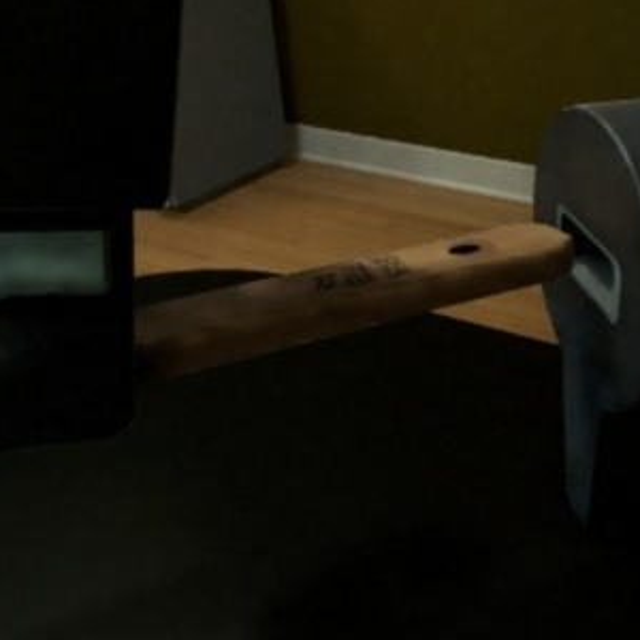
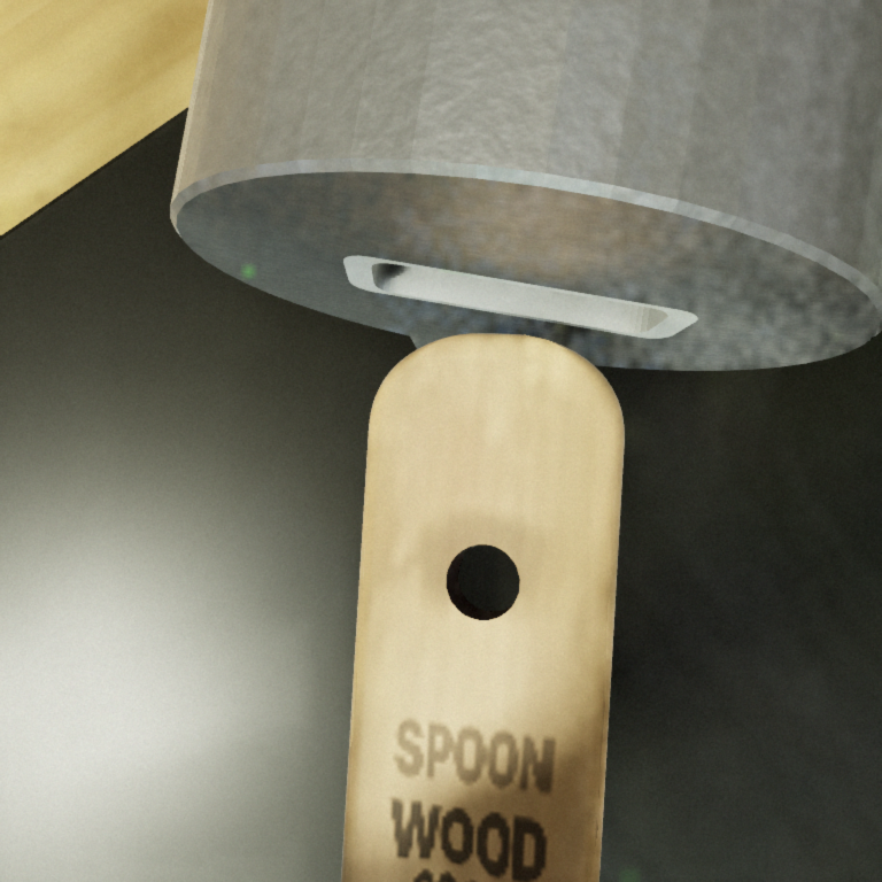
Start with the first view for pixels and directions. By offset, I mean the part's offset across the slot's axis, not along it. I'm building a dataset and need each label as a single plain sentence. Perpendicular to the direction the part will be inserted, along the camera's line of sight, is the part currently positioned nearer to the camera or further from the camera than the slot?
It is positioned nearer to the camera.
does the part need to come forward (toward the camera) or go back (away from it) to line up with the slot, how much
back, 1 mm
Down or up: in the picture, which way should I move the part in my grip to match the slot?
down
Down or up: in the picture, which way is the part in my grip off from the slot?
up
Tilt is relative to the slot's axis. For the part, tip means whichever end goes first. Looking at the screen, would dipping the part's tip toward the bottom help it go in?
Yes
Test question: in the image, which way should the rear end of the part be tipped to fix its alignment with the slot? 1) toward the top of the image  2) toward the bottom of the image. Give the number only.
1
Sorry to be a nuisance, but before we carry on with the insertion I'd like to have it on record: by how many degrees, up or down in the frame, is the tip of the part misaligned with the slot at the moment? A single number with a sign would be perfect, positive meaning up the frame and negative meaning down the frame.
+3°
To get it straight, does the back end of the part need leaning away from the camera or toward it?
Away from the camera
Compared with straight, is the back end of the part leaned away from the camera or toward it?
Toward the camera
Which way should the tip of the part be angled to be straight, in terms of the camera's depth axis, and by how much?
Toward the camera, 5°
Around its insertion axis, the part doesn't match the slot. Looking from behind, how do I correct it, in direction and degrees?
Clockwise by 12°
